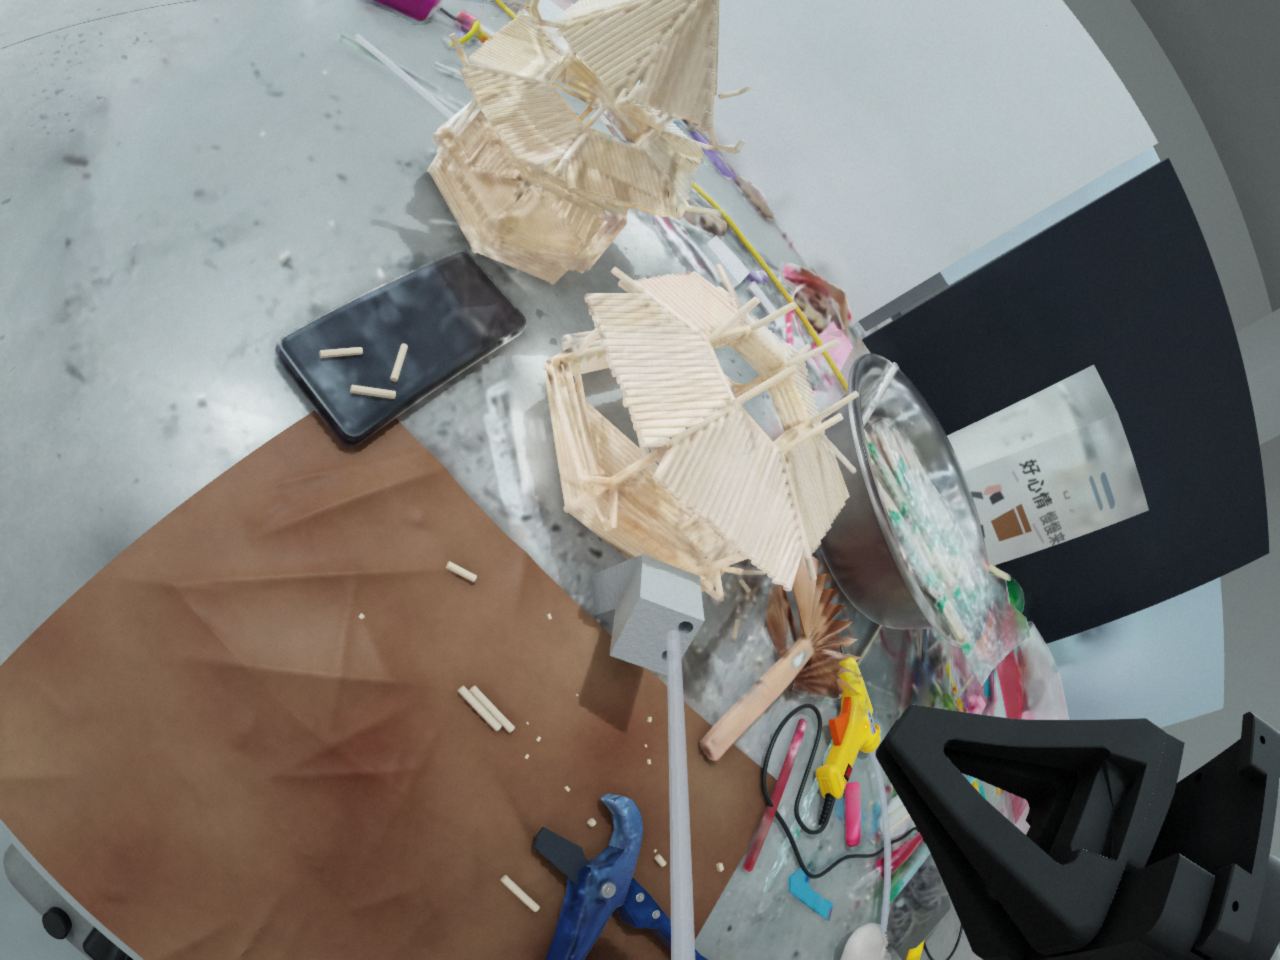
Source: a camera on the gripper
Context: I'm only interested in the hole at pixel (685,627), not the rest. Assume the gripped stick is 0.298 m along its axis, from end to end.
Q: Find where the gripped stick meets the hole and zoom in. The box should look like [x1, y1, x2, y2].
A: [620, 600, 720, 700]
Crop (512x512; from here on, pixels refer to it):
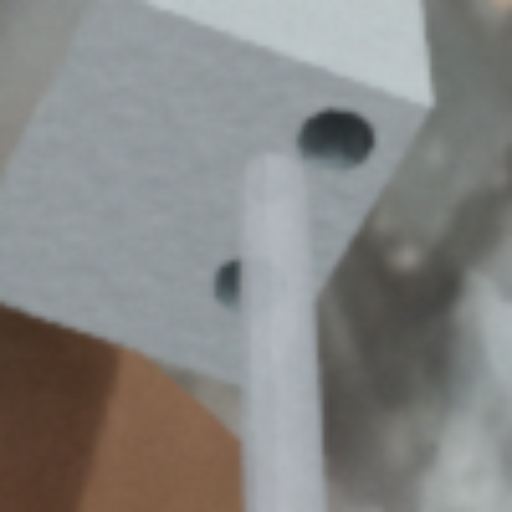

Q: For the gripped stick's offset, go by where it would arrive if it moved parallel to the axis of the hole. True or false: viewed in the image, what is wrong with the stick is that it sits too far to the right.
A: False

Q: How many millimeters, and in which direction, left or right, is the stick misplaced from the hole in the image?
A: 7 mm, left

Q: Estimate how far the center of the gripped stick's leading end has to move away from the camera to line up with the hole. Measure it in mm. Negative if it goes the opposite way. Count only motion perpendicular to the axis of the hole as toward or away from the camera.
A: -3

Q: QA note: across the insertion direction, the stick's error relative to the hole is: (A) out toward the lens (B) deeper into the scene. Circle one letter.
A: B

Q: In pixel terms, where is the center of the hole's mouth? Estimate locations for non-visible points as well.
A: (335, 140)

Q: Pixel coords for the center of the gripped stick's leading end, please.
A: (272, 180)

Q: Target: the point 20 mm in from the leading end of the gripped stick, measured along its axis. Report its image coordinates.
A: (277, 303)

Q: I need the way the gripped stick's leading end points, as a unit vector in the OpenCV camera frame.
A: [0.03, -0.35, 0.94]

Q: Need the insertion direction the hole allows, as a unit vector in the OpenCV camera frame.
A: [0.03, -0.35, 0.94]

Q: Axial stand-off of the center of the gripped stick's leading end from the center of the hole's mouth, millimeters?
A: 2 mm

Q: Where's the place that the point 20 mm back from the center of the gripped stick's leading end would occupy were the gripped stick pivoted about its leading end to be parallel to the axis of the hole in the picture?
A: (275, 302)

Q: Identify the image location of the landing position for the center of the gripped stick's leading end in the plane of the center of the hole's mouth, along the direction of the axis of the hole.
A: (271, 170)
